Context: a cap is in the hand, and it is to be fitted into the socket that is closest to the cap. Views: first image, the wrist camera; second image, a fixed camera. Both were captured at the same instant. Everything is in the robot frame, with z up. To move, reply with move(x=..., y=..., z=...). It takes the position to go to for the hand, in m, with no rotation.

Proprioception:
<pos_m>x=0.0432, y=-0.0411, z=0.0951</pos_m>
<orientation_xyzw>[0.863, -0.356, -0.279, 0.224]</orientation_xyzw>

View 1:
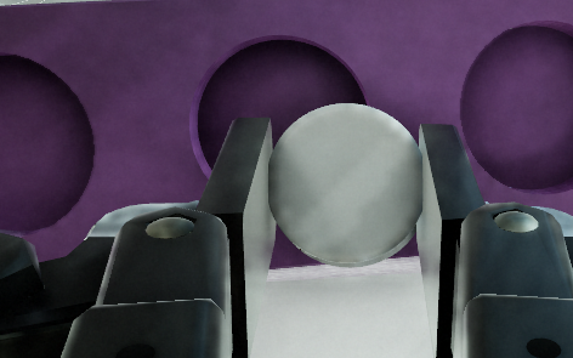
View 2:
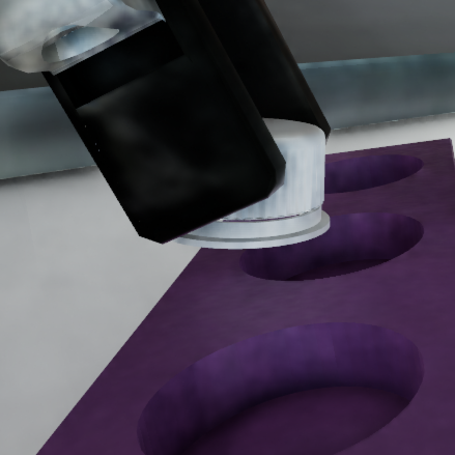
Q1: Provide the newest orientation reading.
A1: [0.863, -0.356, -0.279, 0.224]
